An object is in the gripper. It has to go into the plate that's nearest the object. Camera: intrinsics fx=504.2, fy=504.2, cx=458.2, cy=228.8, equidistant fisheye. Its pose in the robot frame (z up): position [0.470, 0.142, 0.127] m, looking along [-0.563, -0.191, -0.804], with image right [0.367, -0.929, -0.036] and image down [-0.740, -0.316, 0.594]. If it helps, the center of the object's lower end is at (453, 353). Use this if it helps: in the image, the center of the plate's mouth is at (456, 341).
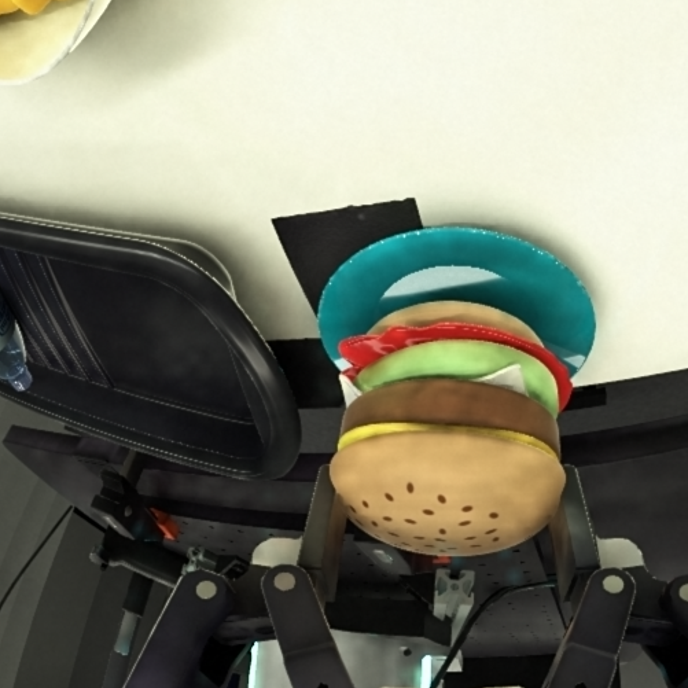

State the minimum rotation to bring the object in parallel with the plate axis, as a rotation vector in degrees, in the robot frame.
[-2, 4, 0]
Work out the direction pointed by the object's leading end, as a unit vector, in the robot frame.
[0.08, 0.04, -1.00]
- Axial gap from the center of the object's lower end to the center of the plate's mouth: 4.7 mm
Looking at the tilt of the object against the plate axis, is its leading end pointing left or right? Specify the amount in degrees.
Left, 1°
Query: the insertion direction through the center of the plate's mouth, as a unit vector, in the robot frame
[0.00, 0.00, -1.00]
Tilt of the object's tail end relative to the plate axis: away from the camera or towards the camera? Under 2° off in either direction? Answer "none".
Away
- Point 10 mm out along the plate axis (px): (455, 363)
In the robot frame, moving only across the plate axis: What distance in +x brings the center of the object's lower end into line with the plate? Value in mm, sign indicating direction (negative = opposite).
+1.2
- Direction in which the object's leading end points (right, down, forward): [0.03, -0.66, 0.75]
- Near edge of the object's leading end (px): (456, 297)
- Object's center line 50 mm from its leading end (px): (447, 488)
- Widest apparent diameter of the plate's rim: 261 px
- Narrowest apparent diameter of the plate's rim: 176 px
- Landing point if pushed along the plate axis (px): (453, 343)
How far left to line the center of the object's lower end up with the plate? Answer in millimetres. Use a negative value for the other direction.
-0.9
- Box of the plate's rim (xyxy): [326, 236, 587, 412]
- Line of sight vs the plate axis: 49°
